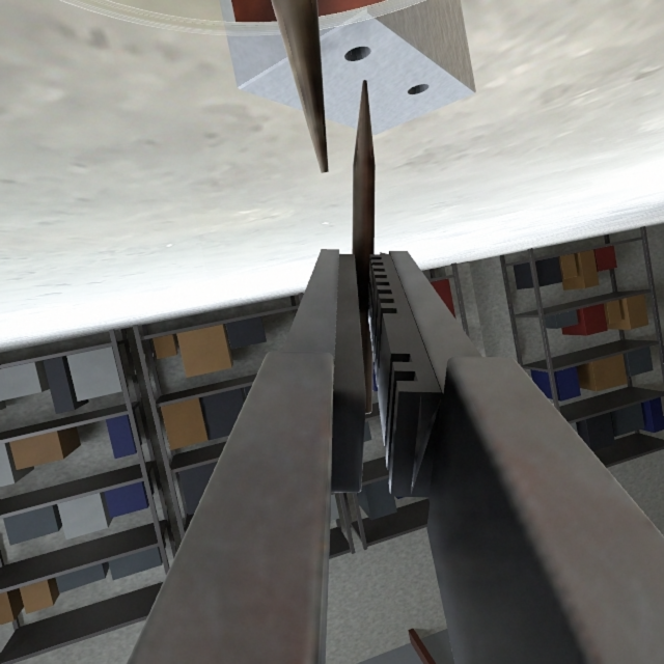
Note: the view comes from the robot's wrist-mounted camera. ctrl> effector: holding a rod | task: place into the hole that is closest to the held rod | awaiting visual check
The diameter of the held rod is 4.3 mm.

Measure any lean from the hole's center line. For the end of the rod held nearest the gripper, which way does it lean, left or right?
left
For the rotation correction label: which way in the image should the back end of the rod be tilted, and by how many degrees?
Right, 11°
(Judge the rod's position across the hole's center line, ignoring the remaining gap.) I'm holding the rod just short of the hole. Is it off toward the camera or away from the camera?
It's off toward the camera.
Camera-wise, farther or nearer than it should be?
Nearer
